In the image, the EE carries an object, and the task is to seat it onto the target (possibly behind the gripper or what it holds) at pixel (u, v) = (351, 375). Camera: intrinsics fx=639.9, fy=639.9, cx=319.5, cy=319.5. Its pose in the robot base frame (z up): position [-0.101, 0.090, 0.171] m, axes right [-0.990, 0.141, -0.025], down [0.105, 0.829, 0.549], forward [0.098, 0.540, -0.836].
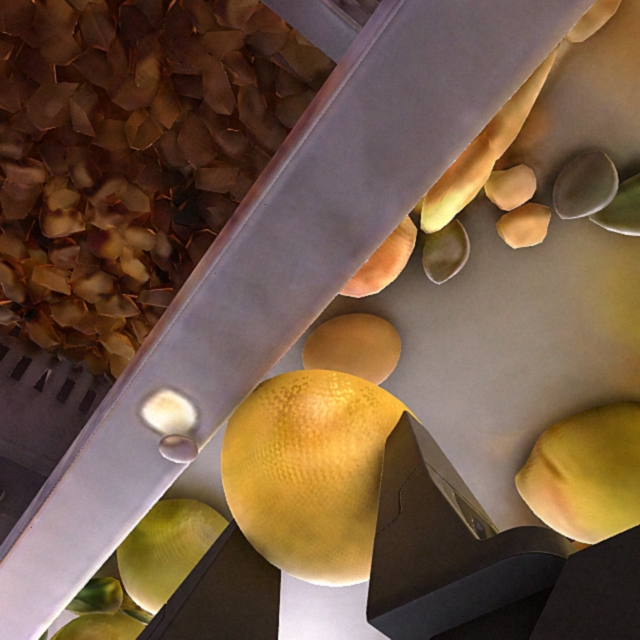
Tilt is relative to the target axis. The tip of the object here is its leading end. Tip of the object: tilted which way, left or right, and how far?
4.6° to the right
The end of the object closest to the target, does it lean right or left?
It leans right.
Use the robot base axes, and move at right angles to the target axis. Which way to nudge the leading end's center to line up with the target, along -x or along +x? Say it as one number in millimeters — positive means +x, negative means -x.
-8
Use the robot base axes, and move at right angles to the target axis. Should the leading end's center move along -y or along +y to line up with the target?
-y
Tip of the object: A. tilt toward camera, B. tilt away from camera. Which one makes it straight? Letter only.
A
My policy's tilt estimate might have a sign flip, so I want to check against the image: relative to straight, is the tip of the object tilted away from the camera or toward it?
The tip is tilted away from the camera.
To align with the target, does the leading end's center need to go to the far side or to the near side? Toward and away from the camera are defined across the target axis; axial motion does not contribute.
near side
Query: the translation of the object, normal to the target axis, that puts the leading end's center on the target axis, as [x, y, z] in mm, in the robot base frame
[-7.9, -2.7, 0.0]
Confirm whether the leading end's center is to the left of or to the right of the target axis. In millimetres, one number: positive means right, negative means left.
-8
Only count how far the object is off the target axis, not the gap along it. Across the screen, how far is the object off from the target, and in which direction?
8 mm to the left
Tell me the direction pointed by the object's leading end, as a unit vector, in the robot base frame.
[-0.07, 0.11, -0.99]
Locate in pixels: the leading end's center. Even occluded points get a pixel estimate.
(326, 465)
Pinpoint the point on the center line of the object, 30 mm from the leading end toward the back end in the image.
(313, 551)
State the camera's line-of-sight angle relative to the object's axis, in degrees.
40.5 degrees
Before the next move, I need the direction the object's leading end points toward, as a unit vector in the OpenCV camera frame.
[0.11, -0.46, 0.88]
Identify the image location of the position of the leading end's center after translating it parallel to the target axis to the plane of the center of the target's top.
(328, 384)
